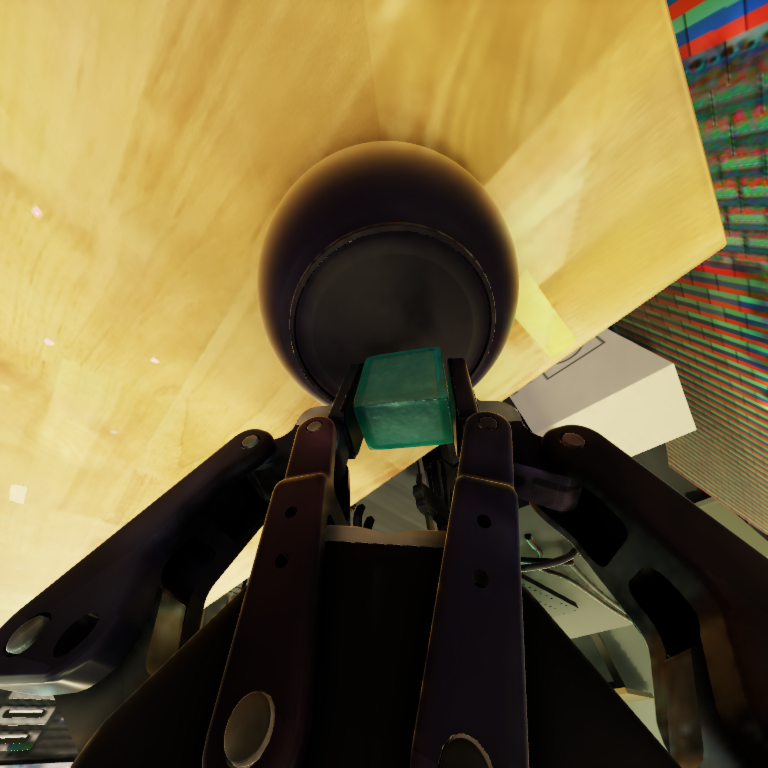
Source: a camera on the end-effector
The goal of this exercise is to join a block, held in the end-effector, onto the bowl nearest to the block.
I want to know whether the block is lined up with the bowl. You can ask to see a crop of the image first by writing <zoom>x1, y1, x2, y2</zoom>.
<zoom>230, 80, 630, 480</zoom>
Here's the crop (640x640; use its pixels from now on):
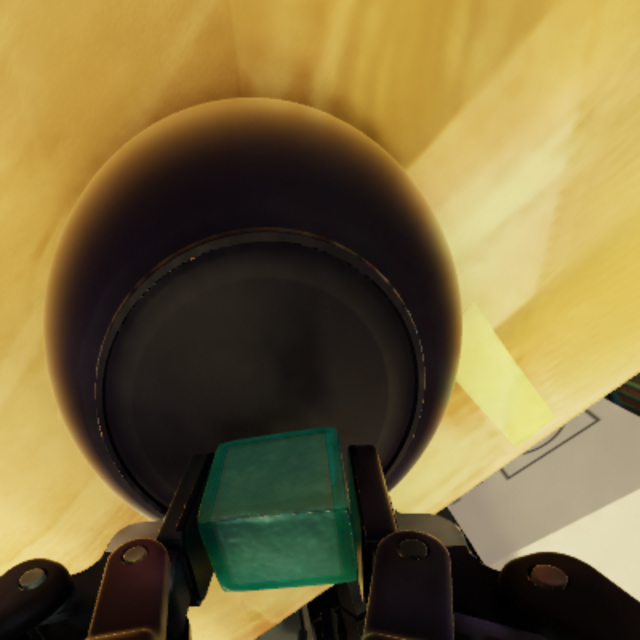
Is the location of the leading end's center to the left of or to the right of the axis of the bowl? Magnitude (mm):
right, 3.6 mm
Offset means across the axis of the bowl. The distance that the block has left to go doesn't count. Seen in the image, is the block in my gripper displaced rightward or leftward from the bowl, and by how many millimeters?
Rightward, 3.6 mm
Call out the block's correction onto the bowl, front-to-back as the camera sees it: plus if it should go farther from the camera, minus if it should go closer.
-7.0 mm
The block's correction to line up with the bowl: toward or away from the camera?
Toward
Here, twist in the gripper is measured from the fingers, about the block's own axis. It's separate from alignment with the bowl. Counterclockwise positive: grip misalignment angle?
+6°
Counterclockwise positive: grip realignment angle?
-6°
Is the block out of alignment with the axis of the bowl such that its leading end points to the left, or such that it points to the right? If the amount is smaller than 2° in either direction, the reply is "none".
right
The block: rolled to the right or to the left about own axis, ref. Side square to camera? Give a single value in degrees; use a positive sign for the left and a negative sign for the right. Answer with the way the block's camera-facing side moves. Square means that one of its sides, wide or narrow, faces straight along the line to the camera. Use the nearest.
14
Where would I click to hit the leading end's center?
(283, 469)
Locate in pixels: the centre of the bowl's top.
(261, 417)
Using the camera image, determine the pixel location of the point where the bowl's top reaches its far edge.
(284, 531)
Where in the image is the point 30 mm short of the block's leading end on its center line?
(279, 541)
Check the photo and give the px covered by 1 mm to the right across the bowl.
3.1
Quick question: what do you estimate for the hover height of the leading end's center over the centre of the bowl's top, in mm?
22.1 mm
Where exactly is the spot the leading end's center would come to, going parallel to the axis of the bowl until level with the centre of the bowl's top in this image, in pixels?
(275, 434)
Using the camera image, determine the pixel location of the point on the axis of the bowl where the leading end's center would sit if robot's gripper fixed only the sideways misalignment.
(267, 451)
